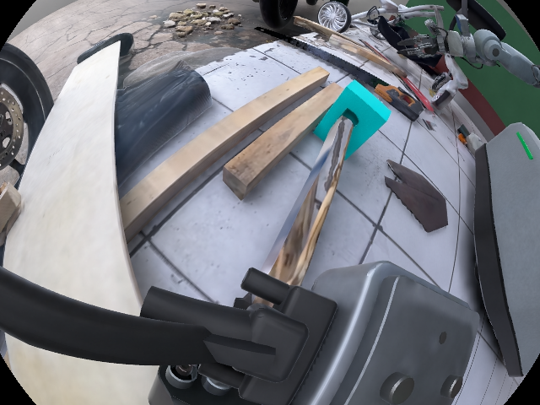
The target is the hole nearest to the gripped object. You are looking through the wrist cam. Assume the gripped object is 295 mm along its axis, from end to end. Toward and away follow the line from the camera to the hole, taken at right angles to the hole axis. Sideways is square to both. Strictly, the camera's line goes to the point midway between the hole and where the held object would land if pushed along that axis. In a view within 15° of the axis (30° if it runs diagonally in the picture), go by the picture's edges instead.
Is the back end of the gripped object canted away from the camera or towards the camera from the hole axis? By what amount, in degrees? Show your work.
Leading end at [342, 126]
50 mm back along its center line: [332, 154]
If it were straight, that would be at [326, 145]
The difference has a component of 3.8 px away from the camera
At about 0.66 px/mm, that's 3.8 / 0.66 = 5.8 mm
Its back end leans asin(5.8 / 50) = 7° that way, so its leading end points towards the camera
Answer: away, 7°
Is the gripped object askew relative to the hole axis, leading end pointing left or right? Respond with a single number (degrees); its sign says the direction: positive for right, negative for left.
-14
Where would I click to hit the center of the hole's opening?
[346, 122]
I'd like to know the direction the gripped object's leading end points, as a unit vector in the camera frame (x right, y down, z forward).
[0.42, -0.83, 0.35]
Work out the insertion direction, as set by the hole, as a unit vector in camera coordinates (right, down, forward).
[0.59, -0.66, 0.46]
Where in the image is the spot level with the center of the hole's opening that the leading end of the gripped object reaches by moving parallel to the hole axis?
[346, 121]
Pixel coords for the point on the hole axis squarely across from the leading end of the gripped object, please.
[342, 126]
